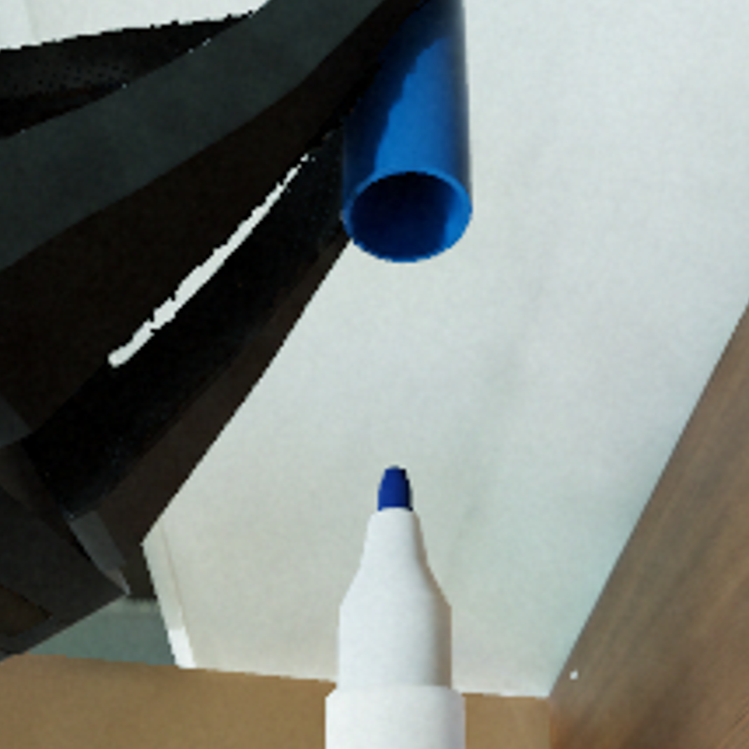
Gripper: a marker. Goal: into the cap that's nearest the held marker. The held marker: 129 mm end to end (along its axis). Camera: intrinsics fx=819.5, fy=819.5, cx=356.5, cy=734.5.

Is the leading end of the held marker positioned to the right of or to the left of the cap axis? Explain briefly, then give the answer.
Leading end at (394, 466), cap at (407, 217)
Gap along the axis ≈ 29.4 mm
Pushed straight in, it lands at (392, 238)
Its miss has a component of 15.5 px left
Scale that way ≈ 8.34 px/mm
Offset = 15.5 / 8.34 = 1.9 mm
Final answer: left

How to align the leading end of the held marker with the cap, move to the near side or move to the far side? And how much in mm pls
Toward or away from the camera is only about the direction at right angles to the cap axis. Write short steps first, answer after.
Leading end at (394, 466), cap at (407, 217)
Gap along the axis ≈ 29.4 mm
Pushed straight in, it lands at (392, 238)
Its miss has a component of 19.4 px to the far side
Scale that way ≈ 6.17 px/mm
Offset = 19.4 / 6.17 = 3.1 mm
Final answer: near side, 3.1 mm

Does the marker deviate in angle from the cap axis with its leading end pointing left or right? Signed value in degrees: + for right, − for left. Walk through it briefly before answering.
Leading end at (394, 466)
30 mm back along its center line: (395, 718)
If it were straight, that would be at (397, 718)
The difference has a component of 2.8 px left
At about 8.89 px/mm, that's 2.8 / 8.89 = 0.3 mm
Its back end leans asin(0.3 / 30) = 1° that way, so its leading end points right
Final answer: +1
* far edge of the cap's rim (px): (407, 258)
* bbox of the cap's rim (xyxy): [350, 172, 464, 258]
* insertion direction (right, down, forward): [-0.01, -0.99, 0.13]
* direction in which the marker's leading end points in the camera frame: [0.01, -0.99, 0.14]
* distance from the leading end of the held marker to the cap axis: 3.7 mm
